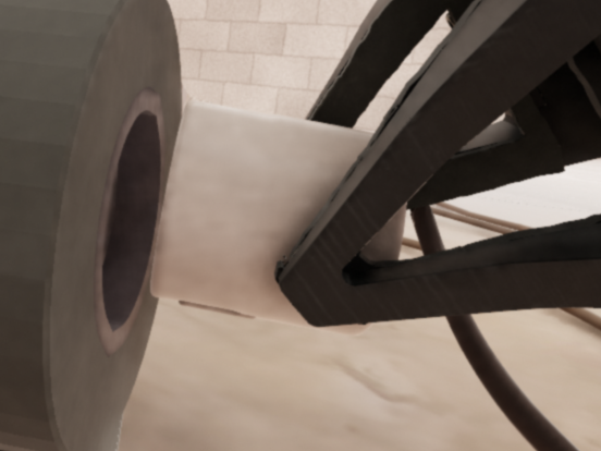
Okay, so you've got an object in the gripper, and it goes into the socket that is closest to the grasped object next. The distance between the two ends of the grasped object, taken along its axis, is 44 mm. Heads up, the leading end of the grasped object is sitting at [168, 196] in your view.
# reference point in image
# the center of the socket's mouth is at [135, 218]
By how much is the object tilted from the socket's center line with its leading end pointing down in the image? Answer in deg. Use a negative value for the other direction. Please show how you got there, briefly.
Leading end at [168, 196]
30 mm back along its center line: [309, 223]
If it were straight, that would be at [313, 216]
The difference has a component of 7.4 px down in the image
At about 4.87 px/mm, that's 7.4 / 4.87 = 1.5 mm
Its rear end leans asin(1.5 / 30) = 3° that way, so its leading end points up in the image
Answer: -3
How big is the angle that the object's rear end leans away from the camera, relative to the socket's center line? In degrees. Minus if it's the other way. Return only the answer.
8
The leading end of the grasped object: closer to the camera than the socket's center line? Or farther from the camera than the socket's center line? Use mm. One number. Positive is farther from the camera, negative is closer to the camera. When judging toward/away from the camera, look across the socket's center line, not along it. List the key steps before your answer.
Leading end at [168, 196], socket at [135, 218]
Gap along the axis ≈ 4.9 mm
Pushed straight in, it lands at [146, 193]
Its miss has a component of 6.8 px farther from the camera
Scale that way ≈ 1.05 px/mm
Offset = 6.8 / 1.05 = 6.5 mm
Answer: 6.5
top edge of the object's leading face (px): [187, 100]
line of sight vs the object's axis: 88°
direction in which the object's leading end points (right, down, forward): [-0.98, -0.19, 0.01]
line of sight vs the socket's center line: 77°
